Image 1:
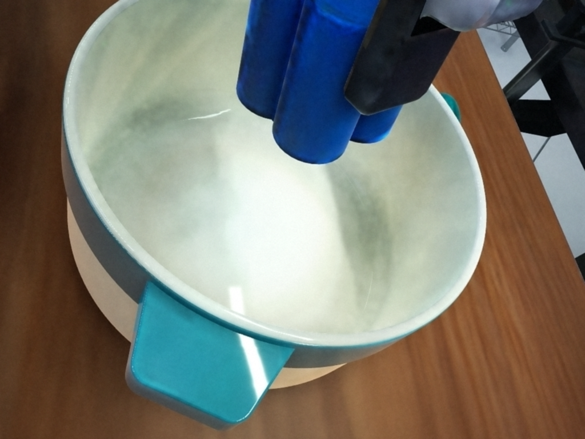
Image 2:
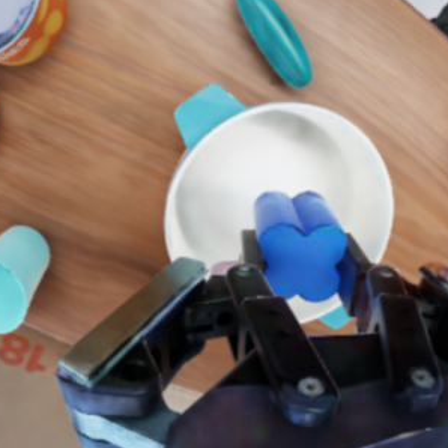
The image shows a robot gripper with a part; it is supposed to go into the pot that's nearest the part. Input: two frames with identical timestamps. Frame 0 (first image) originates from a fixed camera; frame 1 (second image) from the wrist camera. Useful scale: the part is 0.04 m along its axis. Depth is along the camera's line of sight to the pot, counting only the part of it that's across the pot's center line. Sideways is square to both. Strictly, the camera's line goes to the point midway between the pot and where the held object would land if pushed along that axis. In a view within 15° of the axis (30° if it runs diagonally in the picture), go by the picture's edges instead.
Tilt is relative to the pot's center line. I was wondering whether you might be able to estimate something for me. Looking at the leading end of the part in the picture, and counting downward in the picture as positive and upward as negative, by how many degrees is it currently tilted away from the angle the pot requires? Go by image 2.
-5°
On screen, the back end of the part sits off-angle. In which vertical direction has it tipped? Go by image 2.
Down
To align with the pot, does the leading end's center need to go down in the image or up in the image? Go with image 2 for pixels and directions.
down
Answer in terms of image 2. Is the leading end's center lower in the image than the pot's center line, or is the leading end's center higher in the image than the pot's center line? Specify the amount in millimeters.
higher, 2.5 mm
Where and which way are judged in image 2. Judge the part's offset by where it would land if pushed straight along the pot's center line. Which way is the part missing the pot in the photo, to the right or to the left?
It's missing it to the left.
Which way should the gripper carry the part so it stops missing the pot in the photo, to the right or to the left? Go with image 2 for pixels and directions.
It should carry it to the right.
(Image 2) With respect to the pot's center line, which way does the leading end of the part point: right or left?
right
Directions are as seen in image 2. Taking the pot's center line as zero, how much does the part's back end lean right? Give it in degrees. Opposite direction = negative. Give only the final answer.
-8
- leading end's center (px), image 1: (314, 106)
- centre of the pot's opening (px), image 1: (302, 126)
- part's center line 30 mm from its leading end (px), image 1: (346, 9)
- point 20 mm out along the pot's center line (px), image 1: (333, 76)
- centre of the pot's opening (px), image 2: (288, 226)
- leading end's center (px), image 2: (288, 225)
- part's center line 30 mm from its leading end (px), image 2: (298, 253)
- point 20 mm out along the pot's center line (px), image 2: (300, 240)
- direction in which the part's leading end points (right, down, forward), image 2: [0.03, -0.43, 0.90]
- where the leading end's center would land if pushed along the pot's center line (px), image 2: (285, 221)
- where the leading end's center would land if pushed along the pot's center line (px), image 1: (306, 120)
